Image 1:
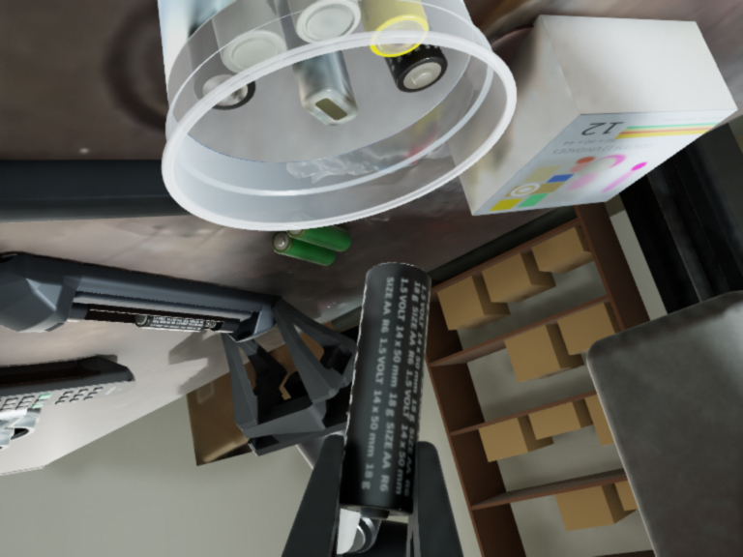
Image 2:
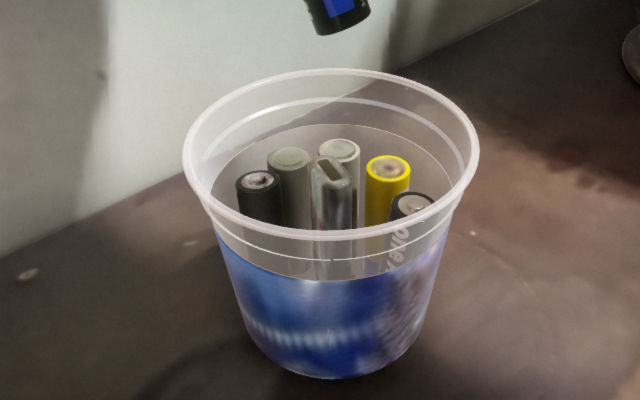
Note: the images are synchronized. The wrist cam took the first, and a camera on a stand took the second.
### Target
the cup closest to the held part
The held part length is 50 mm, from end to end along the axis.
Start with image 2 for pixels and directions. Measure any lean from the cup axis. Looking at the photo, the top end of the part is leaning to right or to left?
left

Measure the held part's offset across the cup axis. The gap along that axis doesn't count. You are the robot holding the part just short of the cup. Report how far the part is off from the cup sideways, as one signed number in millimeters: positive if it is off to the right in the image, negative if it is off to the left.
+4 mm

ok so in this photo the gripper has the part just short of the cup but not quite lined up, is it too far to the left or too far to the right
too far to the right

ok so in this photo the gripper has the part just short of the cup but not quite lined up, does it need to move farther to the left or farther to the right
farther to the left

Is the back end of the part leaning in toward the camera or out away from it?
away
